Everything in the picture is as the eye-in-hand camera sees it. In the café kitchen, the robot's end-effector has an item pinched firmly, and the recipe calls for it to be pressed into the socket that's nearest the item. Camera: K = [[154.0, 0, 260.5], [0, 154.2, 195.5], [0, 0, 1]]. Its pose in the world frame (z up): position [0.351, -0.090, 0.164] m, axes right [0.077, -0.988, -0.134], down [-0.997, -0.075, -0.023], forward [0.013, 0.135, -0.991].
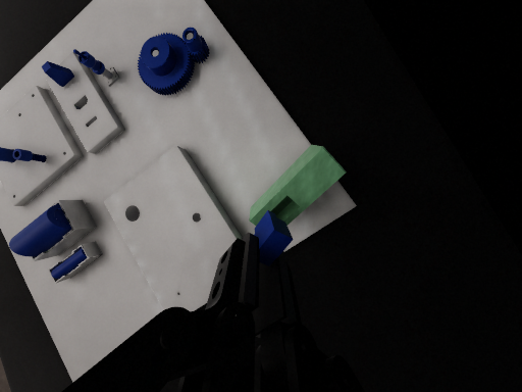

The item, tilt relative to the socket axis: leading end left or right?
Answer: Left
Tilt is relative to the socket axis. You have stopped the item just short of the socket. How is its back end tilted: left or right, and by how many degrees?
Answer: Right, 4°
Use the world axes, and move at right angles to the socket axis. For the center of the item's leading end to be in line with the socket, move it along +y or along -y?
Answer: -y
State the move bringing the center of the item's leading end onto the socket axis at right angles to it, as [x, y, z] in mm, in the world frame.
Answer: [3.6, -12.4, -0.9]
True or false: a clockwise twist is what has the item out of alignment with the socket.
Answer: False
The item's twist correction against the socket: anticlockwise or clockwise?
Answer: The twist correction is clockwise.
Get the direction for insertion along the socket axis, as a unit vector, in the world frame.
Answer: [0.37, 0.17, -0.91]
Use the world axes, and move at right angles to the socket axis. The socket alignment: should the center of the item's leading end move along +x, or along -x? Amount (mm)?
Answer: +x, 4 mm
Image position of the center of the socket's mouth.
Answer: [282, 211]
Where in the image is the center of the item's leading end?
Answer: [265, 221]
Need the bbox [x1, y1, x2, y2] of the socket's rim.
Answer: [265, 195, 299, 226]
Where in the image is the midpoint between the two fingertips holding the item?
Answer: [256, 259]
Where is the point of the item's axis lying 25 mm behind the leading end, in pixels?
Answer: [271, 247]
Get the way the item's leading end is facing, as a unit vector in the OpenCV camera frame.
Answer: [-0.09, -0.38, 0.92]
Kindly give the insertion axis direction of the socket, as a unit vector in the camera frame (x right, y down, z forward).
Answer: [-0.02, -0.36, 0.93]
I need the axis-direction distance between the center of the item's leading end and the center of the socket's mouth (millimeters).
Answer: 10 mm
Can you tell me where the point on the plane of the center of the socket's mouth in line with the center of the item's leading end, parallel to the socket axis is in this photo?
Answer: [265, 215]
